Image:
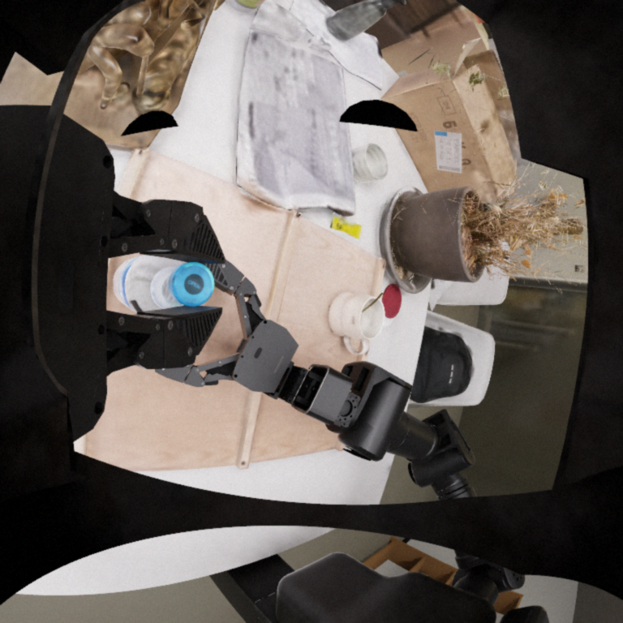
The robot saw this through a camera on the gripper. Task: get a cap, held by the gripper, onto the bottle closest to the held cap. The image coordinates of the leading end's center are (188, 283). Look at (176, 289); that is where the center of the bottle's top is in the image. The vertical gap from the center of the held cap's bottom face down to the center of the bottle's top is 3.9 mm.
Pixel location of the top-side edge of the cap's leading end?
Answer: (192, 262)
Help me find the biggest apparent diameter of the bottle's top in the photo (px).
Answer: 35 px
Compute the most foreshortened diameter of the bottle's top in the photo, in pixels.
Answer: 32 px
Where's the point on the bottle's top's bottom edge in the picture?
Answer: (174, 306)
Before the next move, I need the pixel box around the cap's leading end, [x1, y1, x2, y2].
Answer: [168, 262, 208, 305]
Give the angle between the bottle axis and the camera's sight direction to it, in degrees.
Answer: 17°
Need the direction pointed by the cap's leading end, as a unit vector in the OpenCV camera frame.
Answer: [-0.58, -0.10, 0.81]
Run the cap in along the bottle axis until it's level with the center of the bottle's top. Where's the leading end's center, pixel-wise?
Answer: (187, 283)
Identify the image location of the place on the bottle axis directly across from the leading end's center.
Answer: (178, 289)
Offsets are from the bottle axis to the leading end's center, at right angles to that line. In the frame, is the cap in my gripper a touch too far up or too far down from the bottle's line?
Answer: up
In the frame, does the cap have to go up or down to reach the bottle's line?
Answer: It has to go down in the frame.
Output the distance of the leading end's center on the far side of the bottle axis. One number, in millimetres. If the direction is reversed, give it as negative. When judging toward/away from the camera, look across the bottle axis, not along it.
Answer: 7.4
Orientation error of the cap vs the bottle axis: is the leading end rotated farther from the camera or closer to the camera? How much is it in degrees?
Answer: Farther, 7°
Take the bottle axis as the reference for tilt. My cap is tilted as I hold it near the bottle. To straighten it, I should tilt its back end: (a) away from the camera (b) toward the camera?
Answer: a
